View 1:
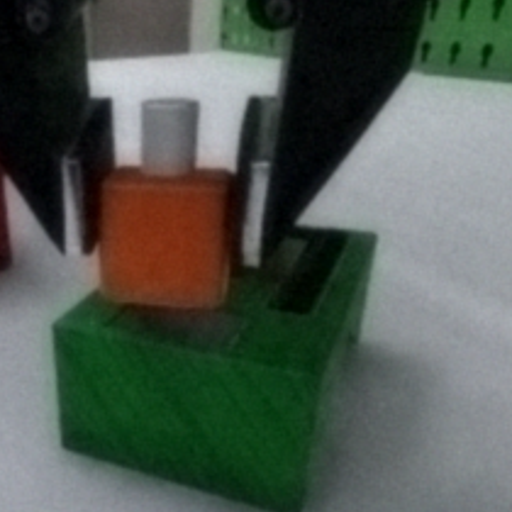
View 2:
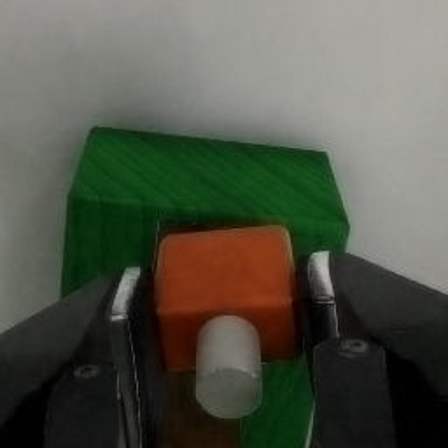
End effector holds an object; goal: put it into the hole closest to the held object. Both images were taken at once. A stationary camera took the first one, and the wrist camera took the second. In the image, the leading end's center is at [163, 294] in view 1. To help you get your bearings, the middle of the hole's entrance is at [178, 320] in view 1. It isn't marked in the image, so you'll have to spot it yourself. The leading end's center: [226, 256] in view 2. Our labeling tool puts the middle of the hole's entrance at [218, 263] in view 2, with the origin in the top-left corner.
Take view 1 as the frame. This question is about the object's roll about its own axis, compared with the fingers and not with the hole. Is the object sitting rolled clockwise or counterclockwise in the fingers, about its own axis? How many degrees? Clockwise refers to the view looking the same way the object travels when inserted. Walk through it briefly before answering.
Across its leading end, its midline runs from [107, 290] to [222, 299]
Square in the fingers, that would run from [107, 290] to [222, 299]
So it's rolled about 0°
Answer: 0°

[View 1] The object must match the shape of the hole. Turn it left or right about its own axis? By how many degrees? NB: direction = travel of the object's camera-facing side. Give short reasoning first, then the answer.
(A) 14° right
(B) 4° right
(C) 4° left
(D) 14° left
Across its leading end, its midline runs from [107, 290] to [222, 299]
Matched to the hole, that would run from [111, 285] to [219, 304]
So it's rolled about 14° right
Answer: D

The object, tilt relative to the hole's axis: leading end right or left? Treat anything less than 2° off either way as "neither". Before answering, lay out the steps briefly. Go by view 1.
Leading end at [163, 294]
30 mm back along its center line: [169, 137]
If it were straight, that would be at [166, 138]
The difference has a component of 2.7 px right
At about 5.72 px/mm, that's 2.7 / 5.72 = 0.5 mm
Its rear end leans asin(0.5 / 30) = 1° that way, so its leading end points left
Answer: neither

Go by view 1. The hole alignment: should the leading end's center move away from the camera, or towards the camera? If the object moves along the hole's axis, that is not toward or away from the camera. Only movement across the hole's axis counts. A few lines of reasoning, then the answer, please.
View 1: leading end at [163, 294], hole at [178, 320]
View 2: leading end at [226, 256], hole at [218, 263]
Let g be the gap along the axis, d the offset away from view 1's camera, and s the offset to the right in view 1
s ≈ -3.2 mm
In view 1 it looks 5.0 mm out along the axis: 0.9 g + 0.44 d + 0.01 s = 5.0
In view 2 it looks -1.3 mm out along the axis: 0.54 g + 0.82 d + 0.18 s = -1.3
Solving: g = 8.9 mm, d = -6.7 mm
Answer: Away

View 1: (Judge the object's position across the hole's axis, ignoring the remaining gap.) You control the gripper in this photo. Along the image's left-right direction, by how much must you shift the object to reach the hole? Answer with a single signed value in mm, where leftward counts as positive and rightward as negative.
-3.2 mm
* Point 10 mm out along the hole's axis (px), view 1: [180, 276]
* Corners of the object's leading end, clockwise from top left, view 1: [114, 278], [224, 286], [220, 312], [99, 303]
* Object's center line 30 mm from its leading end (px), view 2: [228, 365]
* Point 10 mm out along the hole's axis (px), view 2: [218, 292]
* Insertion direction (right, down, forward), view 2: [0.00, -0.33, 0.94]
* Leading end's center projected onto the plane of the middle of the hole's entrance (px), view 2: [225, 231]
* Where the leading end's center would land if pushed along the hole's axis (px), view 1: [163, 334]
